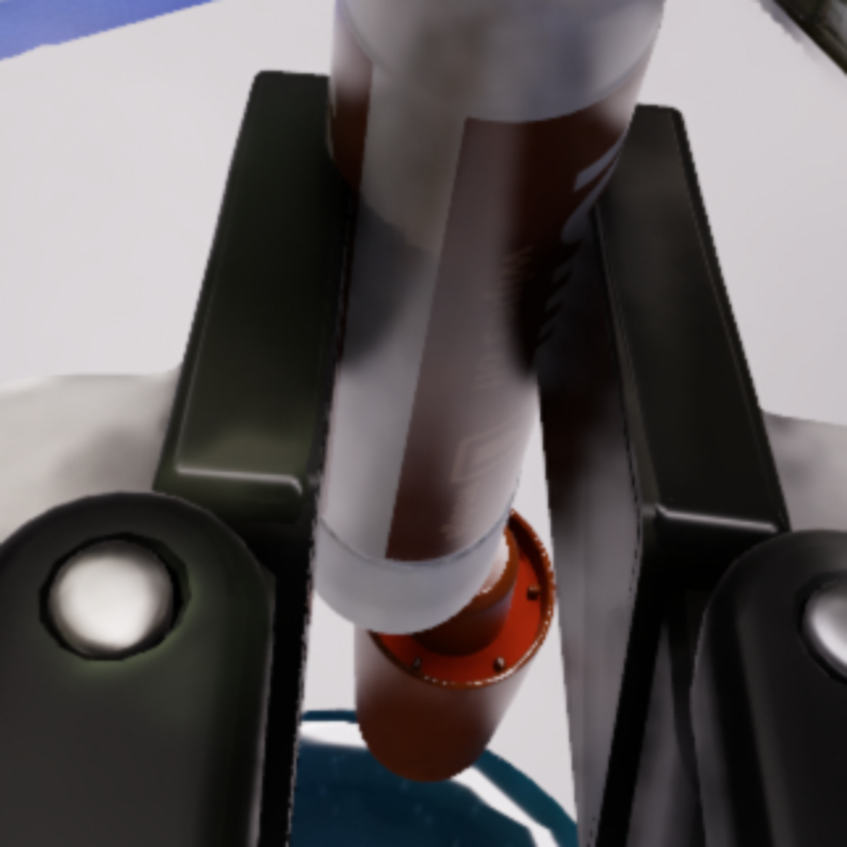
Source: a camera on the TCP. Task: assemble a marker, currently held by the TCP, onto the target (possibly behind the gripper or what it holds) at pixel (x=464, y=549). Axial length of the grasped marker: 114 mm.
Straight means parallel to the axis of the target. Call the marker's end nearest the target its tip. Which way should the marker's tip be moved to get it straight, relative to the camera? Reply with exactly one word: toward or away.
toward
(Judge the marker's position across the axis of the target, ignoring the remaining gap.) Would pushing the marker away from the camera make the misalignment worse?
No
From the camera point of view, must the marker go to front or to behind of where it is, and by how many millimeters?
To behind, 3.5 mm
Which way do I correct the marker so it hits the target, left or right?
right
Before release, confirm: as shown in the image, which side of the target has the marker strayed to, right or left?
Left
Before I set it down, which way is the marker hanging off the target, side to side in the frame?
Left
